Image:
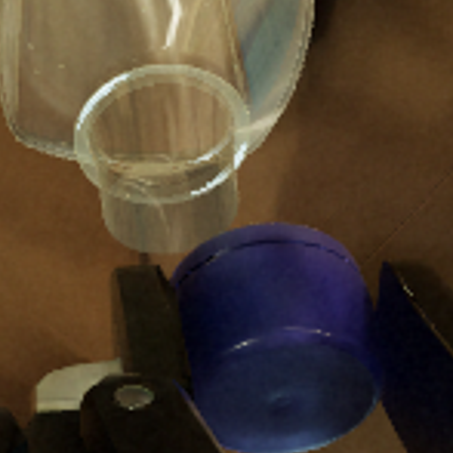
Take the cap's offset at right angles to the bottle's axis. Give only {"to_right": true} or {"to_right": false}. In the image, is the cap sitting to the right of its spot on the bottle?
{"to_right": true}
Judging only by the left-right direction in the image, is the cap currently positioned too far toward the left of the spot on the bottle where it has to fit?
No
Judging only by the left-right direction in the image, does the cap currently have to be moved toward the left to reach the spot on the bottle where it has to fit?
Yes
